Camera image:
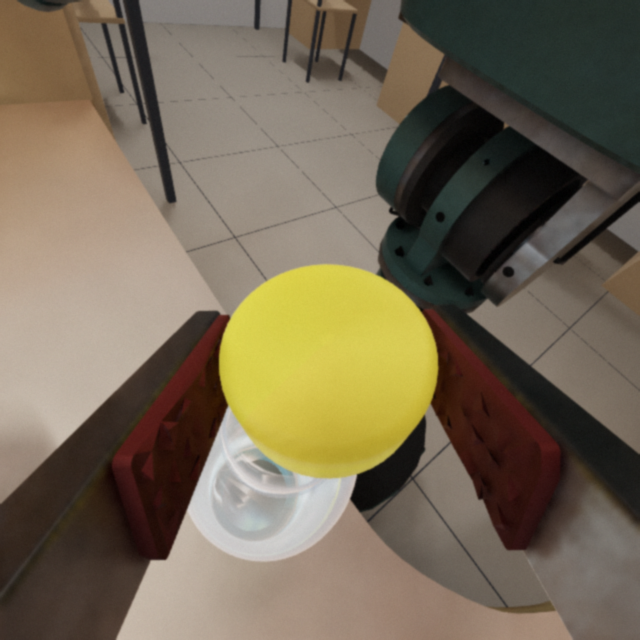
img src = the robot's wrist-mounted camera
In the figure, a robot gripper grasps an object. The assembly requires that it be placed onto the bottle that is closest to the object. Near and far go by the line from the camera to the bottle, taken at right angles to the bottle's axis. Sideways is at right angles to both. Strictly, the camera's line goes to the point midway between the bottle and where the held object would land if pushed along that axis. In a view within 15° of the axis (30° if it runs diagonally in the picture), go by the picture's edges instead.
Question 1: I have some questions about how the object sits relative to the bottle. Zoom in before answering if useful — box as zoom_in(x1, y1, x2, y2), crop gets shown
zoom_in(150, 230, 520, 600)
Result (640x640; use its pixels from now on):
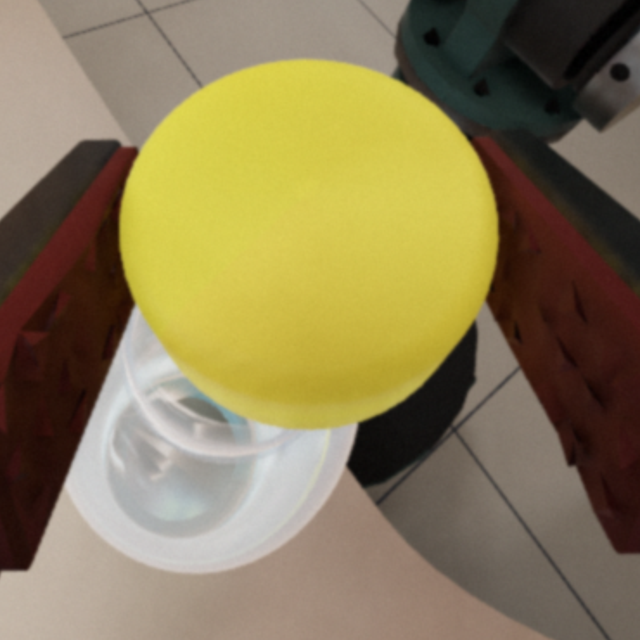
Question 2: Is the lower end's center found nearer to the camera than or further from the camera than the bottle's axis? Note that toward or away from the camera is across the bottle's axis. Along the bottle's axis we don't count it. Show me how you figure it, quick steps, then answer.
Lower end at [306, 256], bottle at [247, 307]
Gap along the axis ≈ 16.8 mm
Pushed straight on, it lands at [281, 299]
Its miss has a component of 23.1 px further from the camera
Scale that way ≈ 6.37 px/mm
Offset = 23.1 / 6.37 = 3.6 mm
Answer: further
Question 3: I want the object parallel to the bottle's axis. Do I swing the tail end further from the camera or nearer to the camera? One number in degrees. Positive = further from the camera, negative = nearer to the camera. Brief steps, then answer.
If it were straight, the object would be seen about 27° from end-on
It's seen about 22° from end-on
Its tail end leans 27 - 22 = 5° nearer to the camera, so its lower end points further from the camera
Answer: +5
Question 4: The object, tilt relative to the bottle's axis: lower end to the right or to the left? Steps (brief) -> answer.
Lower end at [306, 256]
10 mm back along its center line: [307, 222]
If it were straight, that would be at [325, 222]
The difference has a component of 16.5 px to the left
At about 8.83 px/mm, that's 16.5 / 8.83 = 1.9 mm
Its tail end leans asin(1.9 / 10) = 11° that way, so its lower end points to the right
Answer: right
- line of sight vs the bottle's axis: 19°
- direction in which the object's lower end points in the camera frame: [0.00, 0.54, 0.84]
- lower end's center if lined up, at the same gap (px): [266, 265]
